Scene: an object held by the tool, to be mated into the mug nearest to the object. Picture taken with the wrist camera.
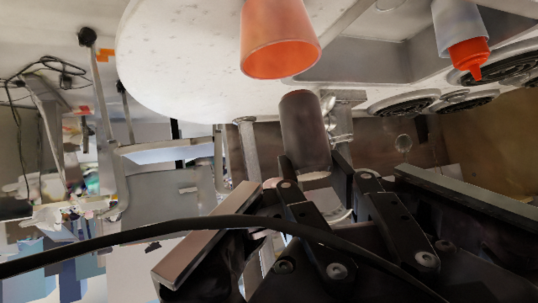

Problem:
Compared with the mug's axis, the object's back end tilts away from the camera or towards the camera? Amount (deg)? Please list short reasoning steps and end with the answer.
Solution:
If it were straight, the object would be seen about 73° from end-on
It's seen about 61° from end-on
Its back end leans 73 - 61 = 12° towards the camera, so its leading end points away from the camera
=> towards, 12°

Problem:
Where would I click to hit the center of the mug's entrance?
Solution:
(280, 63)

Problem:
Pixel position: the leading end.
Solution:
(297, 98)

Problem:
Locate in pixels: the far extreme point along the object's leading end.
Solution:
(298, 107)

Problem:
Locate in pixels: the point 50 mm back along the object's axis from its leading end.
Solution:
(310, 169)

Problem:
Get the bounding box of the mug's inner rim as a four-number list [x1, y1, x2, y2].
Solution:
[243, 41, 318, 79]

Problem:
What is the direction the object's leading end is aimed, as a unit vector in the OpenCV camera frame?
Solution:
[-0.13, -0.94, 0.32]

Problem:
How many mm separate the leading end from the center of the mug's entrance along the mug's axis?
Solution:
27.3 mm

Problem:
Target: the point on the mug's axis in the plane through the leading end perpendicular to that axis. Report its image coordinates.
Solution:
(287, 100)
